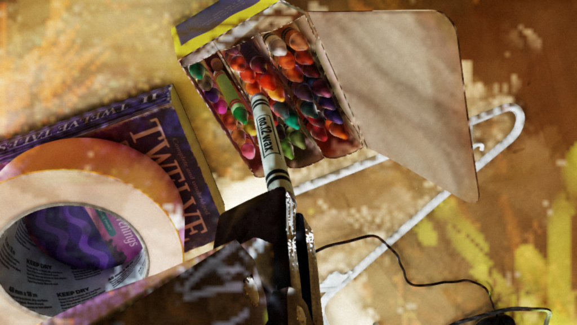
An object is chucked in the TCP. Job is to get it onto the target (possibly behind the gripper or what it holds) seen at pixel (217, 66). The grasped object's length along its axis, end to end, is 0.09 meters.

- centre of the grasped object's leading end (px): (259, 99)
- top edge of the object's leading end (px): (258, 92)
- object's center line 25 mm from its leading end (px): (264, 123)
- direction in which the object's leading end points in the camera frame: [-0.15, -0.51, 0.84]
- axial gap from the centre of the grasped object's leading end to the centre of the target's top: 97.0 mm
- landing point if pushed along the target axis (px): (225, 51)
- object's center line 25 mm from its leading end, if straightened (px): (272, 119)
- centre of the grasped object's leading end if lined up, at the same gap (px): (247, 119)

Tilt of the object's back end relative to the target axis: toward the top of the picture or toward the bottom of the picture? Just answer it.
down

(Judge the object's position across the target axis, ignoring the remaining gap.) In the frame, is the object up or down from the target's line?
It's up from the line in the frame.

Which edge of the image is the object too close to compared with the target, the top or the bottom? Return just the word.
top

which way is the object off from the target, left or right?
right

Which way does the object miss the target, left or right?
right
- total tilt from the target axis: 9°
